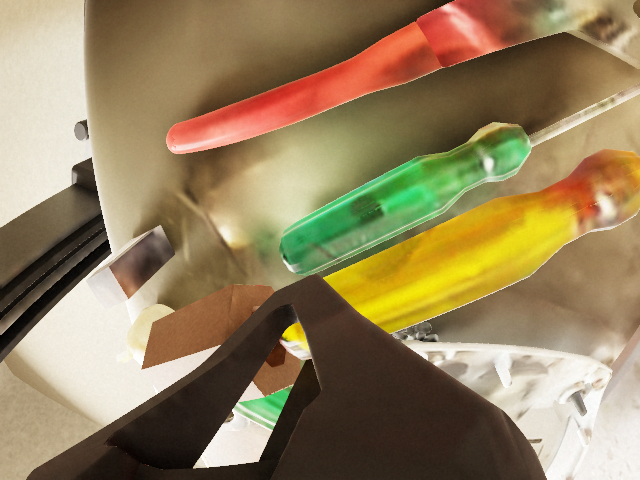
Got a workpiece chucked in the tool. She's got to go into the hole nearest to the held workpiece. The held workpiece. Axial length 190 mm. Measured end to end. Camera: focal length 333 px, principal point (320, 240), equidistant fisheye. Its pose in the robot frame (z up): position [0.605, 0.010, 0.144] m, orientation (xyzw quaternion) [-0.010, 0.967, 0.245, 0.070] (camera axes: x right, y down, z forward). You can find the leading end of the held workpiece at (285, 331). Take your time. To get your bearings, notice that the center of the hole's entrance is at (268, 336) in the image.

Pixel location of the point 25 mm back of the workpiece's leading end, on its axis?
(359, 305)
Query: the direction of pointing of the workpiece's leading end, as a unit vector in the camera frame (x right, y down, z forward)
[-0.84, 0.40, 0.37]
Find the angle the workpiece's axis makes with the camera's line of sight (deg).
57
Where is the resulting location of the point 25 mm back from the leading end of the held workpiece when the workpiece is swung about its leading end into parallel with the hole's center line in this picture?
(359, 304)
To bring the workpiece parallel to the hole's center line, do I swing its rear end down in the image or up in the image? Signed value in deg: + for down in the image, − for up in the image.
0
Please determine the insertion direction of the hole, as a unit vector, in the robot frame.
[0.86, 0.51, 0.00]
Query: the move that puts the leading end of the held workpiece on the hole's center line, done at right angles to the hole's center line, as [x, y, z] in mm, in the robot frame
[-1.6, 2.6, -5.2]
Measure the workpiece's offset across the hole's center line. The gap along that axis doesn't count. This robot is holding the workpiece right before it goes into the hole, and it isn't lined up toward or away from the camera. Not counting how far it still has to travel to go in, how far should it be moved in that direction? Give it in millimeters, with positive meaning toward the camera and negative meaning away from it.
-6.1 mm
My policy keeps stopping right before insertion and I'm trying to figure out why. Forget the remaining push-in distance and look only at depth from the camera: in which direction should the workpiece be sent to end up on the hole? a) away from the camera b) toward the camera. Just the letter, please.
a
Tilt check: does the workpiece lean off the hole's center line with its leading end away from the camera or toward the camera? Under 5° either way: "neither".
neither
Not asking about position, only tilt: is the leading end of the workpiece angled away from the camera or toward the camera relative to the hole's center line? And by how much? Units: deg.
1° away
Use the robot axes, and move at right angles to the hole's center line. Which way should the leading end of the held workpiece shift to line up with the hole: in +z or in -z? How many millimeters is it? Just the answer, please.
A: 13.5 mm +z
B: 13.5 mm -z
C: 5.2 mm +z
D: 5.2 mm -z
D
